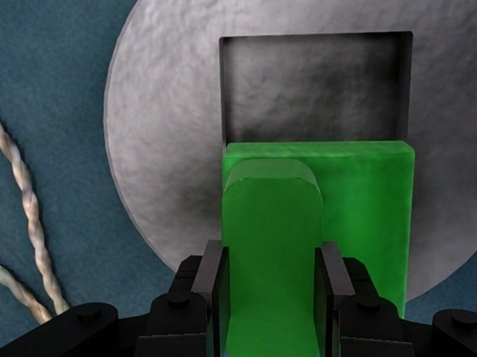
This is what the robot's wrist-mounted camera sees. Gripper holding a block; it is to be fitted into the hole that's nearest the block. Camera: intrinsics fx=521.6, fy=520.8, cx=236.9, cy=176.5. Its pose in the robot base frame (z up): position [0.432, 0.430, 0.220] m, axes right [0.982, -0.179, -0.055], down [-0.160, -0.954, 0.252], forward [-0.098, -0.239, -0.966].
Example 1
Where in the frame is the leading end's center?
(313, 226)
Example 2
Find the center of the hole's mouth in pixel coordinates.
(313, 132)
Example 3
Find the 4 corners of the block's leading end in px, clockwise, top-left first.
(227, 142), (404, 140), (394, 305), (232, 303)
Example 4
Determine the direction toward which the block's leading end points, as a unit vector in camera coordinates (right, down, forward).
[0.06, -0.25, 0.97]
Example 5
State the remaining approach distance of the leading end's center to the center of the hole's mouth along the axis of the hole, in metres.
Can't tell exactly from nearly end-on: roughly 0.000 to 0.013 m. A side view would help.
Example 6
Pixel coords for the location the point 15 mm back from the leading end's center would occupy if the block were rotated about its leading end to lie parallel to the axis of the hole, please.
(317, 241)
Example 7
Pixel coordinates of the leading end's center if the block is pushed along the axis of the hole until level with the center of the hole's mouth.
(313, 224)
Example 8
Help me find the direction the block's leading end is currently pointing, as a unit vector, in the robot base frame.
[0.00, 0.00, -1.00]
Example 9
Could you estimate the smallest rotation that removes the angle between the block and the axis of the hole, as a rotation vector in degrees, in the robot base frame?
[0, 0, 0]
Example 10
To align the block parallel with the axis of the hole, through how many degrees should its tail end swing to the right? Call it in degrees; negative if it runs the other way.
0.2
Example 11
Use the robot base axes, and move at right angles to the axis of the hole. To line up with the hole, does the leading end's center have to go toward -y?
no
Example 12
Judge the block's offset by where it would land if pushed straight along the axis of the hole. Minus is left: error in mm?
-11 mm
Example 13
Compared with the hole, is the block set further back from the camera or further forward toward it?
Further back
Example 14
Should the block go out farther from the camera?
No
